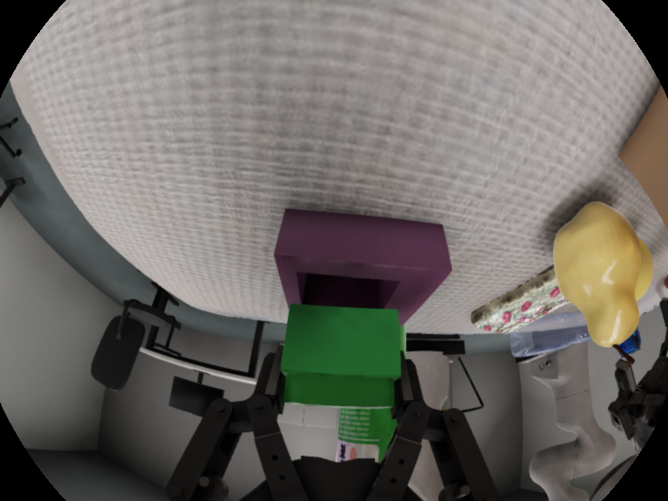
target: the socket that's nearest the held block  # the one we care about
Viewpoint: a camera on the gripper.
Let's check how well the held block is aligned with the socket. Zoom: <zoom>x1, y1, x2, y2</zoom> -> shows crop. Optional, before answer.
<zoom>220, 200, 470, 450</zoom>
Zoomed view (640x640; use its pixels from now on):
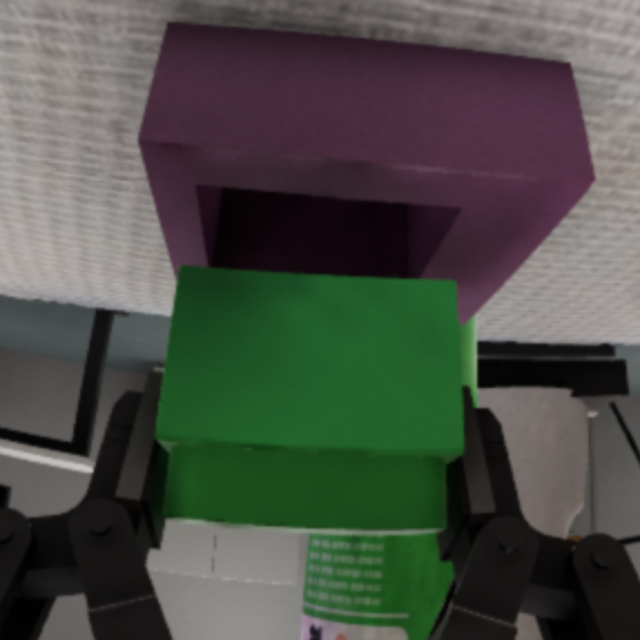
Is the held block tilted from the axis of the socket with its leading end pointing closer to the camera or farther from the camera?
Farther
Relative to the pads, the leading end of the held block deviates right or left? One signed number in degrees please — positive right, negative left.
0
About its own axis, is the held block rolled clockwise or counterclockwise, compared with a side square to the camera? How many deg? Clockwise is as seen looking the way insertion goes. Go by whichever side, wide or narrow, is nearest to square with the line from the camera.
2 deg clockwise
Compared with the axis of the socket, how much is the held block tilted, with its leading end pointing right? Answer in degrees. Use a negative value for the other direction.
-1
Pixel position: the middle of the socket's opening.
[318, 249]
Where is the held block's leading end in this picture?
[311, 322]
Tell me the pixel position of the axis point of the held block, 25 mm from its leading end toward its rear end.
[307, 417]
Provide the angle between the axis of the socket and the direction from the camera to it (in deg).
66
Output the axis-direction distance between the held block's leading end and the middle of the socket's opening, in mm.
20.6
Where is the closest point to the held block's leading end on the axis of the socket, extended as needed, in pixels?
[314, 322]
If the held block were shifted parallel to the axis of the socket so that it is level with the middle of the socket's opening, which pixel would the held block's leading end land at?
[316, 249]
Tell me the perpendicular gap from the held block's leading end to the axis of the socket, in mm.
0.7
